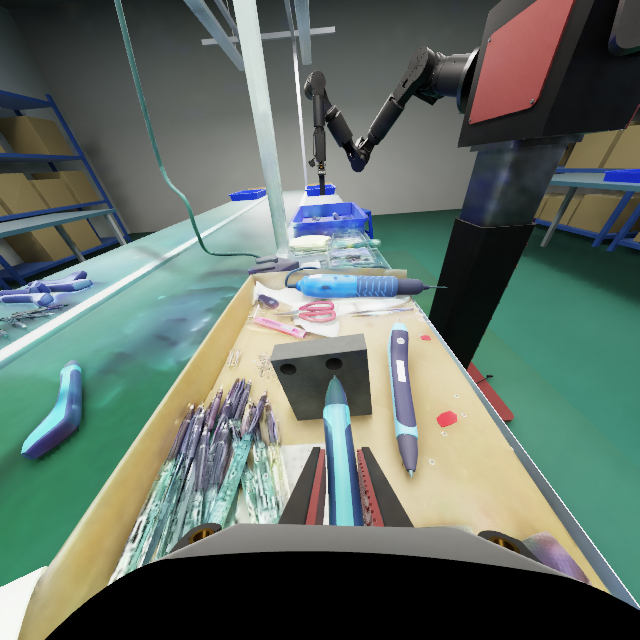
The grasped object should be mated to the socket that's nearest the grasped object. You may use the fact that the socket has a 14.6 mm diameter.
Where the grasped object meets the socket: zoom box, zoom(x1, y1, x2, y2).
zoom(260, 340, 360, 440)
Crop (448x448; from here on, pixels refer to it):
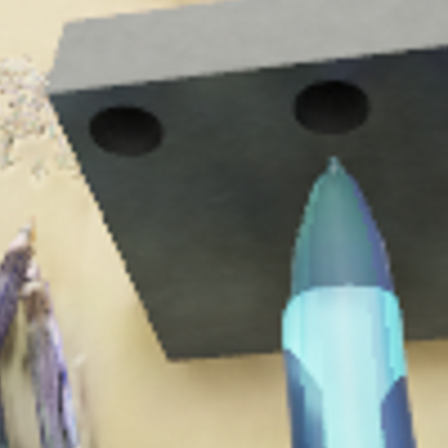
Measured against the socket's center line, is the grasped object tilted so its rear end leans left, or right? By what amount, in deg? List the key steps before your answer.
Leading end at (333, 158)
50 mm back along its center line: (344, 433)
If it were straight, that would be at (345, 422)
The difference has a component of 1.0 px left
At about 6.64 px/mm, that's 1.0 / 6.64 = 0.2 mm
Its rear end leans asin(0.2 / 50) = 0° that way
Answer: 0 degrees
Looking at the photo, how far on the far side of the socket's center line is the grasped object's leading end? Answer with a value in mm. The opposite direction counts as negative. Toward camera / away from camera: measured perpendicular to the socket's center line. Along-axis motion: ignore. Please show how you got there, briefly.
Leading end at (333, 158), socket at (331, 108)
Gap along the axis ≈ 3.8 mm
Pushed straight in, it lands at (333, 143)
Its miss has a component of 35.3 px farther from the camera
Scale that way ≈ 3.56 px/mm
Offset = 35.3 / 3.56 = 9.9 mm
Answer: 9.9
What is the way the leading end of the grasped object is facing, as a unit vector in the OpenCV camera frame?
[0.02, -0.64, 0.77]
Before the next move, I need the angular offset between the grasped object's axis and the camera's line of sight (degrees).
54 degrees
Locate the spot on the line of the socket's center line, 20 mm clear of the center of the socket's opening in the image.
(335, 195)
